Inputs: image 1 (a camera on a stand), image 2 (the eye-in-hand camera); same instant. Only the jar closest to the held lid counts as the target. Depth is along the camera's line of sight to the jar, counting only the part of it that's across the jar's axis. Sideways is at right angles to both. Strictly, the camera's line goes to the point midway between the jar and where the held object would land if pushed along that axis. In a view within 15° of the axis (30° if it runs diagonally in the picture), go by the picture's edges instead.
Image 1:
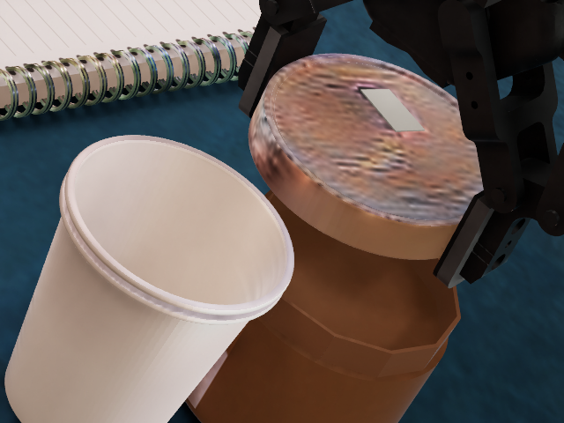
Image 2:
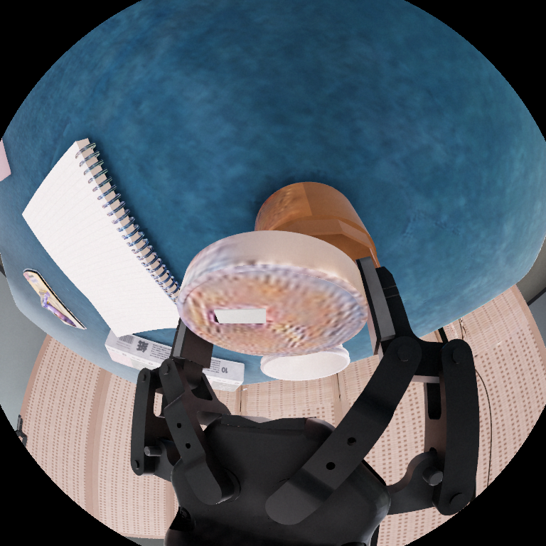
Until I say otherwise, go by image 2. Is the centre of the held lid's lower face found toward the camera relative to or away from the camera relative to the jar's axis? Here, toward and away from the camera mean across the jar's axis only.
toward
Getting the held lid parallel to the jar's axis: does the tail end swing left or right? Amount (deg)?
right, 2°
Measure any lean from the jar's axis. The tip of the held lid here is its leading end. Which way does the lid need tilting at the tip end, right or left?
Left
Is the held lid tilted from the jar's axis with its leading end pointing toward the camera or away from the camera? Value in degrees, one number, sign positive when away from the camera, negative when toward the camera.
-5
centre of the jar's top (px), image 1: (355, 264)
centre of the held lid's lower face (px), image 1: (369, 170)
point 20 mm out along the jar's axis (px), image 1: (382, 221)
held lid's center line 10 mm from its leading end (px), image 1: (380, 147)
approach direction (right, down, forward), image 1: [-0.42, 0.70, 0.58]
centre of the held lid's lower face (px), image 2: (273, 300)
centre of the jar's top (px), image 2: (318, 286)
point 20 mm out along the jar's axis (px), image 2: (323, 316)
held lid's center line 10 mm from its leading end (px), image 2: (272, 319)
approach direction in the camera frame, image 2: [0.01, -0.71, 0.71]
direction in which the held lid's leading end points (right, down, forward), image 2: [0.04, -0.76, 0.64]
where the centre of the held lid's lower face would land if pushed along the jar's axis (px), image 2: (273, 274)
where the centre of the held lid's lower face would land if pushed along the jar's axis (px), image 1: (346, 208)
